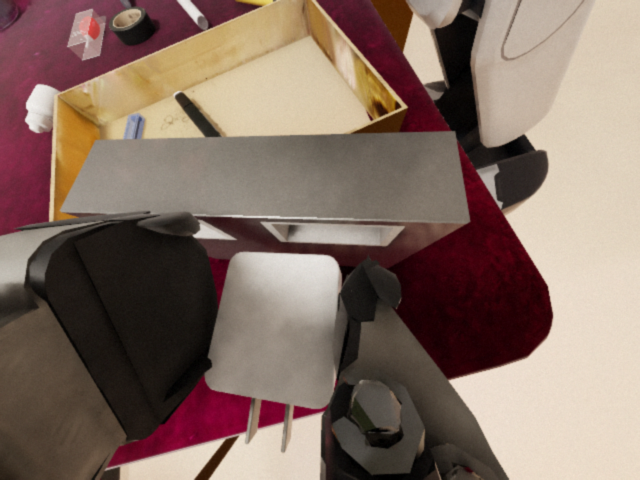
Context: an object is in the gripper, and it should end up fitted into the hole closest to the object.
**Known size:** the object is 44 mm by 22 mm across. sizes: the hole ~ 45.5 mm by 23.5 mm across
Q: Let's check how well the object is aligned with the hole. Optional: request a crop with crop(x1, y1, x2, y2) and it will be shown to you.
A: crop(120, 110, 470, 460)
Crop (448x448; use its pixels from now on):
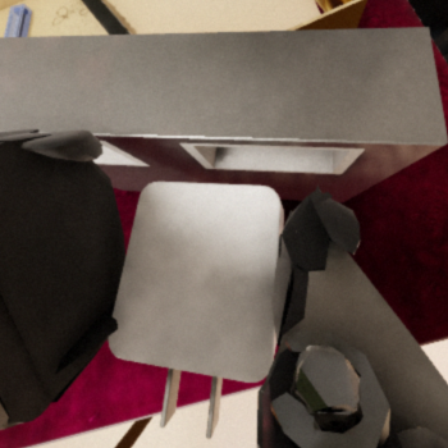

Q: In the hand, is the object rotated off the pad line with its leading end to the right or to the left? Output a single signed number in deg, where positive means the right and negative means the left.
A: 1

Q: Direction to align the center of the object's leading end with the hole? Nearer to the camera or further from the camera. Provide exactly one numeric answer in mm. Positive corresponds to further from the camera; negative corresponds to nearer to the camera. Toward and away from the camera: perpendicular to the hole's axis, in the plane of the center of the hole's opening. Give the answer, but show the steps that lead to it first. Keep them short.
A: Leading end at (219, 190), hole at (270, 160)
Gap along the axis ≈ 10.5 mm
Pushed straight in, it lands at (222, 161)
Its miss has a component of 5.0 px further from the camera
Scale that way ≈ 0.86 px/mm
Offset = 5.0 / 0.86 = 5.8 mm
Answer: -5.8

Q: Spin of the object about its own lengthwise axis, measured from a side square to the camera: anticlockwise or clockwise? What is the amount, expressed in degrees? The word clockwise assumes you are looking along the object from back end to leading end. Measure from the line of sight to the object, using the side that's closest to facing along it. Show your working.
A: Across its leading end, its midline runs from (165, 188) to (277, 193)
Square to the camera, that would run from (158, 183) to (275, 196)
So it's rolled about 19° anticlockwise
Answer: 19° anticlockwise

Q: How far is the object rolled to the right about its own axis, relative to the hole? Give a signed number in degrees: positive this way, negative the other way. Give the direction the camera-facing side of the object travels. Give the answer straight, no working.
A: -3

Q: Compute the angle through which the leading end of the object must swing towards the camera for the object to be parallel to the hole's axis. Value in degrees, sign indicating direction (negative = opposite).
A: 1

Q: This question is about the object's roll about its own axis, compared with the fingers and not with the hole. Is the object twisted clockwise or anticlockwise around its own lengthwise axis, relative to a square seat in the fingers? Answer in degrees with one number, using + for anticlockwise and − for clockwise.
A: 3

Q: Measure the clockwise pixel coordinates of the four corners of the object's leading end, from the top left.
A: (147, 180), (275, 185), (279, 199), (179, 194)

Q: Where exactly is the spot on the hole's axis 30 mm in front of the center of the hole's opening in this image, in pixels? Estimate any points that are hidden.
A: (264, 255)

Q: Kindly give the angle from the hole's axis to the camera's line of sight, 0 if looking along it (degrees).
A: 72

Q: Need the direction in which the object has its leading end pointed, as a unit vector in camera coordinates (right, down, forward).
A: [0.08, -0.95, 0.30]

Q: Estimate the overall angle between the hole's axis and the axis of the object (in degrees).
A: 1
